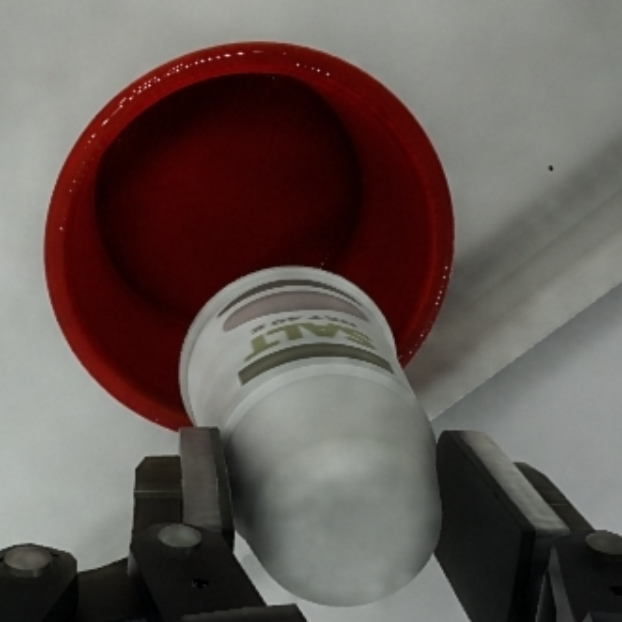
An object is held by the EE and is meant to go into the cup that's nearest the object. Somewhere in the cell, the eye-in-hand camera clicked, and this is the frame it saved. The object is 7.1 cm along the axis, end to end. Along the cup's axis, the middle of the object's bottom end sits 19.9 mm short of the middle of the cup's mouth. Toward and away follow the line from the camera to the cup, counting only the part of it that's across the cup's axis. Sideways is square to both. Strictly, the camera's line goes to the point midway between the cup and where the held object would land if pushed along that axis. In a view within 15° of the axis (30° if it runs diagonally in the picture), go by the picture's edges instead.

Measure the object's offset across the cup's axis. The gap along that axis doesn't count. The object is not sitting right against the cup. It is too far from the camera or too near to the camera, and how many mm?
Too far from the camera, by 21.3 mm.
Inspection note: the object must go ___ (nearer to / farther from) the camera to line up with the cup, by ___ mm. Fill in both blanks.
Nearer to, 21.3 mm
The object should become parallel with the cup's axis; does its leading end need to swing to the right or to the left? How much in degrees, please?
0.3 degrees right
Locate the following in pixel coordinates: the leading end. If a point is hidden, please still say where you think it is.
(286, 370)
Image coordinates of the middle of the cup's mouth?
(246, 255)
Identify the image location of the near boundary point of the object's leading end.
(249, 273)
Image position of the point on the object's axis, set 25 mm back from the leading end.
(304, 415)
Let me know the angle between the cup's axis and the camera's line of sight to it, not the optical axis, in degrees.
14.0
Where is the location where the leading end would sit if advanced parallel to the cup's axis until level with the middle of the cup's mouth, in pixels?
(275, 341)
